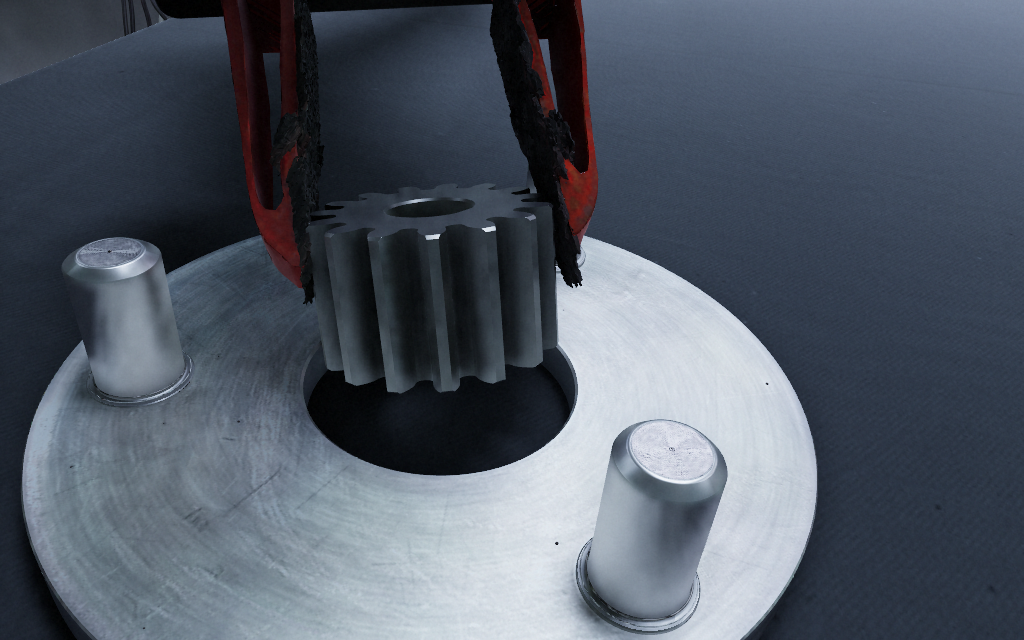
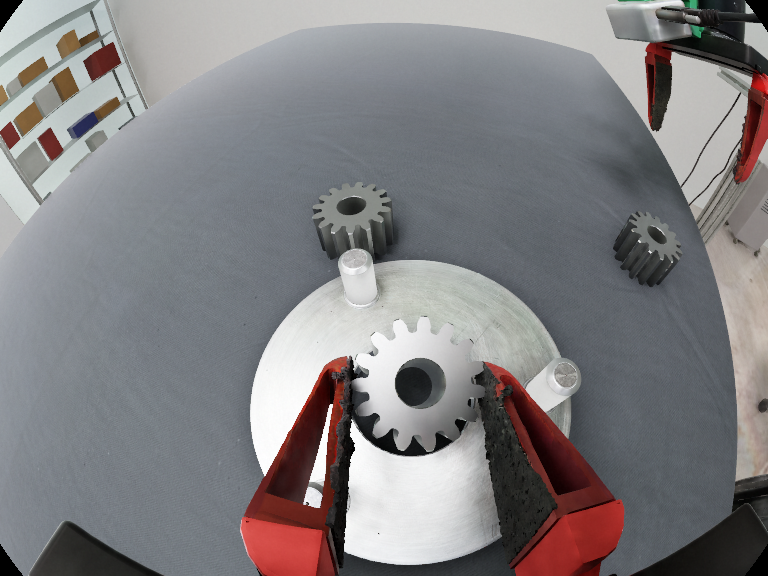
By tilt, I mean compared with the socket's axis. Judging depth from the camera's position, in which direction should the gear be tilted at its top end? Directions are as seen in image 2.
Away from the camera's position

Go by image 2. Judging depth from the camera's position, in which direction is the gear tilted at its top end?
Toward the camera's position

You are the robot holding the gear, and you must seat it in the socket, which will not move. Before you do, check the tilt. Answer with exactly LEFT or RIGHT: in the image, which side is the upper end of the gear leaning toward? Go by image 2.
RIGHT

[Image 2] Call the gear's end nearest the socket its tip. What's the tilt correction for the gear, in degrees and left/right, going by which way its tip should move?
6° right

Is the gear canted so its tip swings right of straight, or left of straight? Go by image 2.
Left
